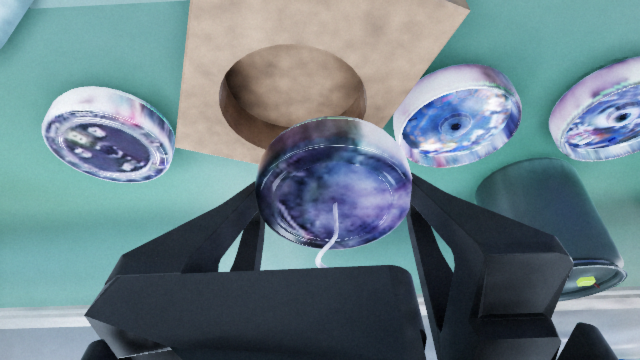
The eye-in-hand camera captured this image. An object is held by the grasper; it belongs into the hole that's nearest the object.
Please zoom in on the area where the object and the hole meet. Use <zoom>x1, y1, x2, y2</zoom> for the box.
<zoom>150, 0, 470, 320</zoom>
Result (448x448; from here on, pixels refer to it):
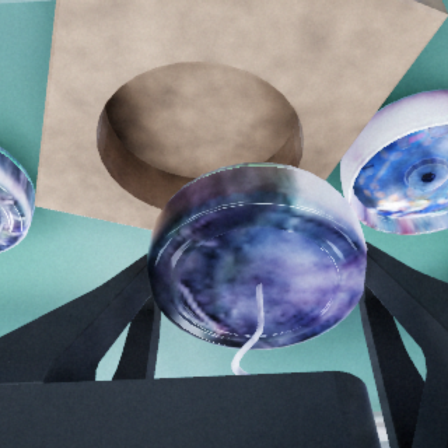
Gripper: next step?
Swing the object's back end 11 deg away from the camera, pivoting on its leading end. Move the object 17 mm left and 10 mm towards the camera. Then slide it straight in.
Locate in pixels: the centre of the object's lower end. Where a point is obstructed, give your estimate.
(255, 245)
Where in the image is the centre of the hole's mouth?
(201, 151)
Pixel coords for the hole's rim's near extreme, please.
(195, 61)
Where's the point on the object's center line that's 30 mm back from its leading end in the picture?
(259, 322)
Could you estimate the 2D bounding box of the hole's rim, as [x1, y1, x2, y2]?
[96, 62, 303, 215]
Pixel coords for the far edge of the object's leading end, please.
(253, 311)
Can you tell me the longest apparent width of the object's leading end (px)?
202 px
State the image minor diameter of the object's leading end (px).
148 px
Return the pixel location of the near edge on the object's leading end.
(259, 161)
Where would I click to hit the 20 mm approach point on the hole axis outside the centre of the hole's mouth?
(199, 197)
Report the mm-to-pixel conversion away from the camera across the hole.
2.2
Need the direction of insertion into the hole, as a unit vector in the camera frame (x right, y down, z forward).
[-0.02, -0.82, 0.58]
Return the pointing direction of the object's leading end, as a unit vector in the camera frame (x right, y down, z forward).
[0.00, -0.69, 0.73]
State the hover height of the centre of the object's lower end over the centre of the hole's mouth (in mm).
32 mm
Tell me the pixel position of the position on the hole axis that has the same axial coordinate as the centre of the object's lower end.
(199, 227)
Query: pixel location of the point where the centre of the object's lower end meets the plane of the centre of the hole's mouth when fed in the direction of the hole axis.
(252, 171)
